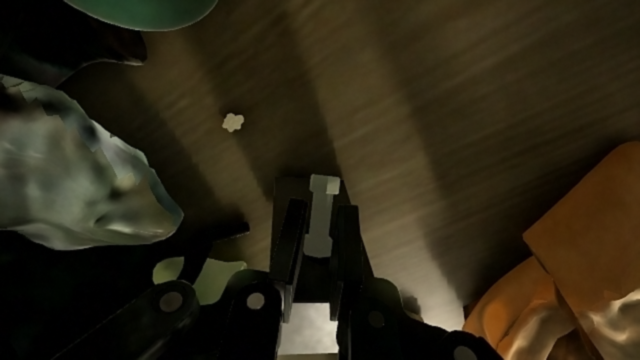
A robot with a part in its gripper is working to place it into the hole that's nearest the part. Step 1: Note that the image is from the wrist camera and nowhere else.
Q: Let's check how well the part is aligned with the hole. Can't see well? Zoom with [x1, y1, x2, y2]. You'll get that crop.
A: [230, 150, 380, 300]
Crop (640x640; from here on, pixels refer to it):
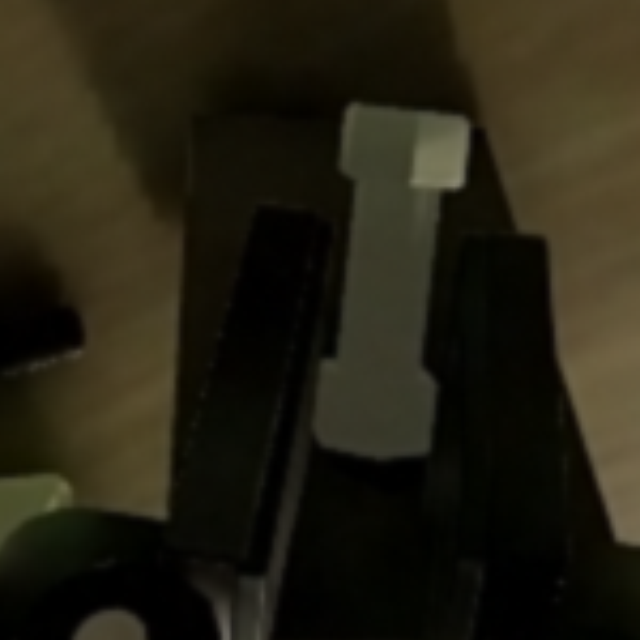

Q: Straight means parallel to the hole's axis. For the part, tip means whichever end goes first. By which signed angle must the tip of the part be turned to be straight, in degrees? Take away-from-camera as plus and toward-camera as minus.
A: +30°

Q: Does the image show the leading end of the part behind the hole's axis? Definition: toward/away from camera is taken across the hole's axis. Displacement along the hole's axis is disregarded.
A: no

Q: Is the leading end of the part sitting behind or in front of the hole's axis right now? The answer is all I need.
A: in front

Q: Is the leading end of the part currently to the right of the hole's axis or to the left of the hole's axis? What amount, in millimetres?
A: left, 1.4 mm

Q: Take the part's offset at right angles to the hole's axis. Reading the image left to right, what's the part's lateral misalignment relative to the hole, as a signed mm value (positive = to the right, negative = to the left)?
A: -1.4 mm
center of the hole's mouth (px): (385, 443)
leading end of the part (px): (369, 442)
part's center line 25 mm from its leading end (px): (401, 163)
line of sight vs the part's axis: 75°
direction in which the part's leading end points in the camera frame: [-0.11, 0.99, 0.01]
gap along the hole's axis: 3.3 mm
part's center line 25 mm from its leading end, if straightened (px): (406, 211)
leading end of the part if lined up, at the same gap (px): (390, 416)
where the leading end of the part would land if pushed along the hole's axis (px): (365, 468)
